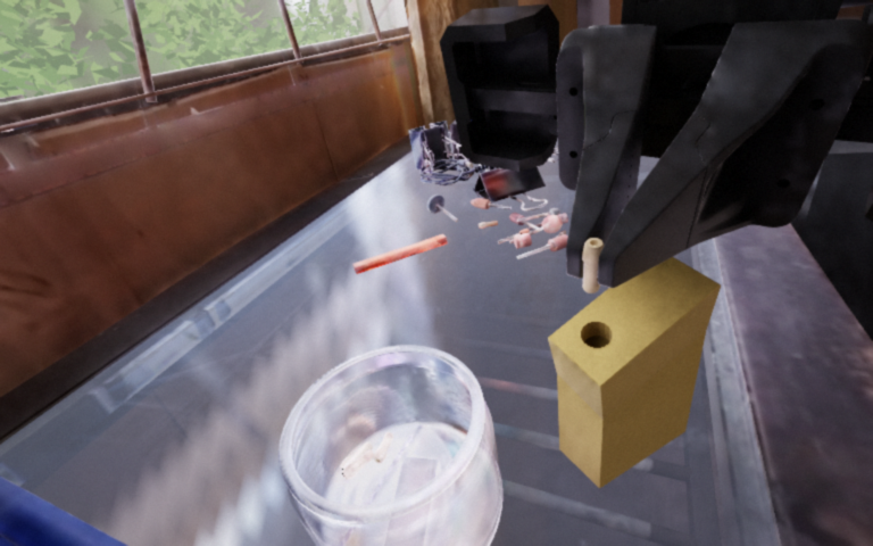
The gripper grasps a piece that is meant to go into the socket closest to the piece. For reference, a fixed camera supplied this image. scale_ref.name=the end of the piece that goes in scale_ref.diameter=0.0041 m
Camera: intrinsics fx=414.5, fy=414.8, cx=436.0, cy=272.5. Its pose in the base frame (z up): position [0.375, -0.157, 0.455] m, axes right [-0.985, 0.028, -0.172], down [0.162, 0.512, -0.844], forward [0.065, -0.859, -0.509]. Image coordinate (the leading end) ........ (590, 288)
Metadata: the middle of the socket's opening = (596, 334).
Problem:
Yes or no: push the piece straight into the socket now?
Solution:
No. Swing the piece's rear end 6° to the left and 10° nearer to the camera, pivoting on its leading end. Then guide it straight in.
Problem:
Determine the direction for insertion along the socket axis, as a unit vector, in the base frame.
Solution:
[-0.17, -0.33, -0.93]
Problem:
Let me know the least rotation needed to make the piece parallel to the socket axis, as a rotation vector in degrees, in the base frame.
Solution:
[-8, 8, -1]
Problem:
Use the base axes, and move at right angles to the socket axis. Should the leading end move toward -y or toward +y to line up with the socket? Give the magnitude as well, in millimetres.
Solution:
-y, 0.3 mm
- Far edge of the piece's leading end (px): (590, 282)
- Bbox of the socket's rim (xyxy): [580, 321, 612, 347]
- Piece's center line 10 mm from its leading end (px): (593, 260)
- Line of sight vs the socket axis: 28°
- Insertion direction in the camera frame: [0.32, 0.59, 0.74]
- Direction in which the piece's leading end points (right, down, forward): [0.20, 0.72, 0.66]
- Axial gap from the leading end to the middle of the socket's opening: 25.9 mm
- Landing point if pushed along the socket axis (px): (594, 335)
